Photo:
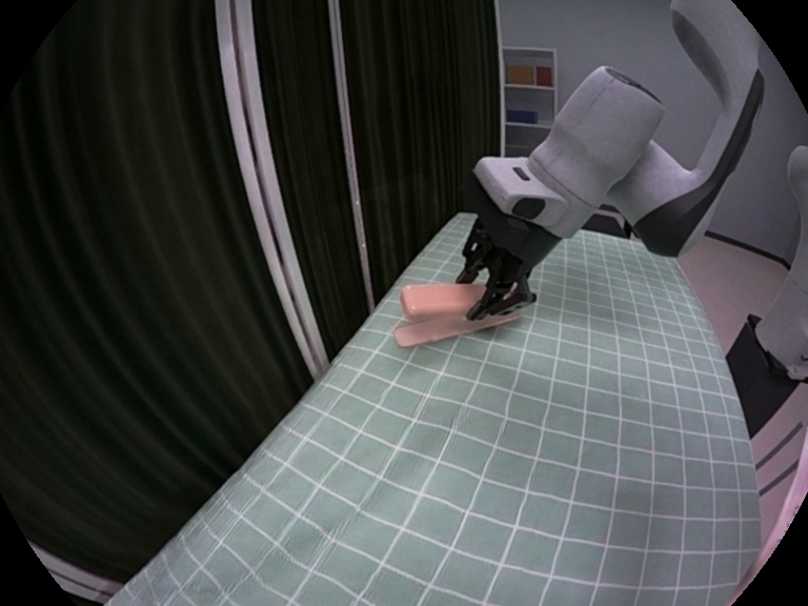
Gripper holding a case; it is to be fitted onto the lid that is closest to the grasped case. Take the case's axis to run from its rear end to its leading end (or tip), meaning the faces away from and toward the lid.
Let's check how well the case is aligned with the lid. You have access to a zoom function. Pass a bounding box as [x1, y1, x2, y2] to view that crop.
[390, 170, 640, 420]
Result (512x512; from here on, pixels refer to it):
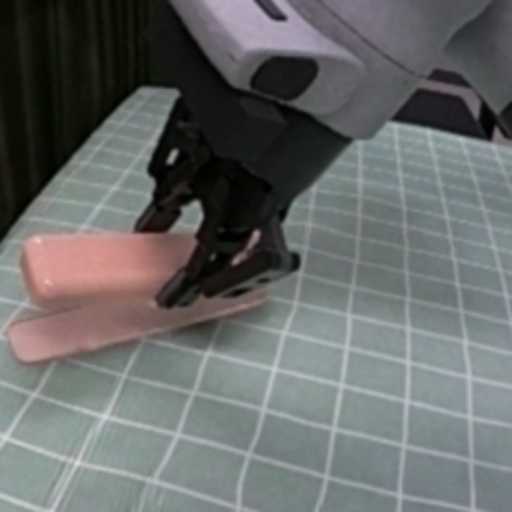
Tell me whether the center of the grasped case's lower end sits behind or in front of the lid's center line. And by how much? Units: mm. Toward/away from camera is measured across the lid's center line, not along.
Hard to tell from this view: probably between 8.0 mm in front and 3.0 mm behind. I'd look again from closer, or from another side.
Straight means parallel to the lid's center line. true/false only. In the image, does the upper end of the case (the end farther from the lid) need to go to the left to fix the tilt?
true
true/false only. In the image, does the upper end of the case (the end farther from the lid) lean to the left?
false
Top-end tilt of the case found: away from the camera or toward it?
The top end is tilted 14.2° toward the camera.
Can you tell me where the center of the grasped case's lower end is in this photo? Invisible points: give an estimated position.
(155, 273)
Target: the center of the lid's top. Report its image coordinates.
(141, 309)
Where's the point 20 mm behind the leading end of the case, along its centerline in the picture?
(167, 255)
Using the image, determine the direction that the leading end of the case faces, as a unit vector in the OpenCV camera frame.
[-0.27, 0.58, 0.77]
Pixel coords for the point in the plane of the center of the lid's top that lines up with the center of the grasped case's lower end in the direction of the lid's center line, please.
(153, 312)
